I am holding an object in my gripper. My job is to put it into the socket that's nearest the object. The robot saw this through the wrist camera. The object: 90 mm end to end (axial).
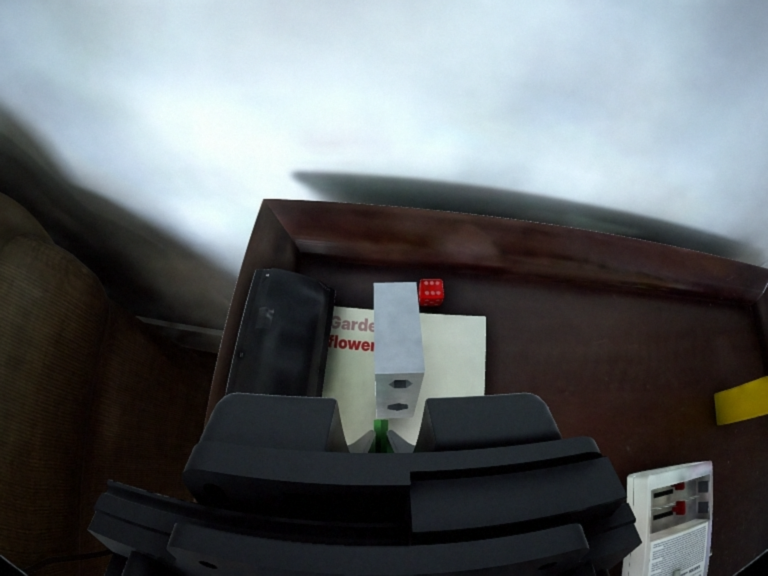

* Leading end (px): [380, 420]
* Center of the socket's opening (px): [397, 407]
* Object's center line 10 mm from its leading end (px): [381, 440]
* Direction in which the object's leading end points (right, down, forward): [0.00, -0.88, 0.47]
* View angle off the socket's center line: 71 degrees
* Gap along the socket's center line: 7 mm
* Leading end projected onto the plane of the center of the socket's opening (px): [380, 407]
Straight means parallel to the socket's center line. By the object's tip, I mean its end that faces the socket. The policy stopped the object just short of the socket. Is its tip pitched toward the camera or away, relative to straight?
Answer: Its tip is pitched toward the camera.
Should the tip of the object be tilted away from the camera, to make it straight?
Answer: Yes
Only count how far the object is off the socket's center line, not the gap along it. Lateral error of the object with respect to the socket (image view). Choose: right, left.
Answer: Left
